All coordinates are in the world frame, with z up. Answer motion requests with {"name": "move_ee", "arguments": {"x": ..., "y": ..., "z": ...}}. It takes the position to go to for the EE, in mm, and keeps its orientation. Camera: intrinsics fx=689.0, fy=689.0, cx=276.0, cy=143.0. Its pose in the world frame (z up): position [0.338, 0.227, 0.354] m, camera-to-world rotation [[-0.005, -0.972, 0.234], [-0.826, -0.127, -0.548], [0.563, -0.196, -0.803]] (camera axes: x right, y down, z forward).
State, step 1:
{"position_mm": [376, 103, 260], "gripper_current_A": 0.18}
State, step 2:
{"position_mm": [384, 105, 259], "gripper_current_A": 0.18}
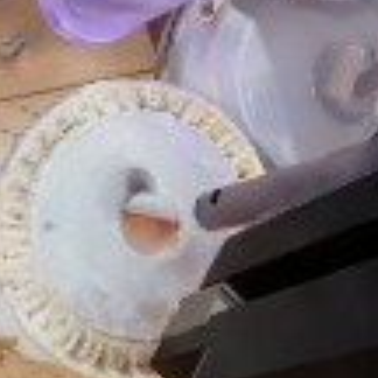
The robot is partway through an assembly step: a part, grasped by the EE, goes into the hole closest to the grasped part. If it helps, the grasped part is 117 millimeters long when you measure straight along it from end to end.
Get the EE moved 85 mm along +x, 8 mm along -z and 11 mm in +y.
{"name": "move_ee", "arguments": {"x": 469, "y": 116, "z": 251}}

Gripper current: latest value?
0.18 A
